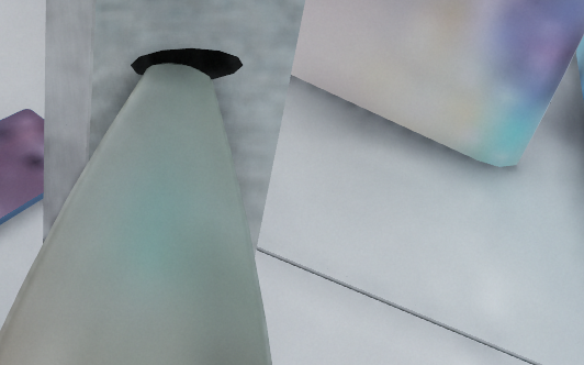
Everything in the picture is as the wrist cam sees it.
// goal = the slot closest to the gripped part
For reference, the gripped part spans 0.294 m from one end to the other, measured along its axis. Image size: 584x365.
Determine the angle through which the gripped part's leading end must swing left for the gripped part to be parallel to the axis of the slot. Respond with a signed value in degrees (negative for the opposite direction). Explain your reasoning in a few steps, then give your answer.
Leading end at [180, 69]
30 mm back along its center line: [148, 280]
If it were straight, that would be at [279, 286]
The difference has a component of 114.7 px left
At about 12.84 px/mm, that's 114.7 / 12.84 = 8.9 mm
Its tail end leans asin(8.9 / 30) = 17° that way, so its leading end points right
Answer: 17

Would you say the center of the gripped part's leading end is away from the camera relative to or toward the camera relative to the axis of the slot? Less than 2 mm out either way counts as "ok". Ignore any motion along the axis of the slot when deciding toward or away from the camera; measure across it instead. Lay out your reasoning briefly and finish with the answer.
Leading end at [180, 69], slot at [188, 65]
Gap along the axis ≈ 3.6 mm
Pushed straight in, it lands at [172, 50]
Its miss has a component of 19.8 px toward the camera
Scale that way ≈ 7.14 px/mm
Offset = 19.8 / 7.14 = 2.8 mm
Answer: Toward

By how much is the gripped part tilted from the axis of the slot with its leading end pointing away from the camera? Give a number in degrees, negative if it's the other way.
10

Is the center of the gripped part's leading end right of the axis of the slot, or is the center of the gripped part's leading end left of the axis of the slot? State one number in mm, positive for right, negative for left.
-0.9

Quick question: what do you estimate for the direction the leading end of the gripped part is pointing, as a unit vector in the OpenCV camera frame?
[0.08, -0.51, 0.85]

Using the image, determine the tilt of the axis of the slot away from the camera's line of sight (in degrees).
39
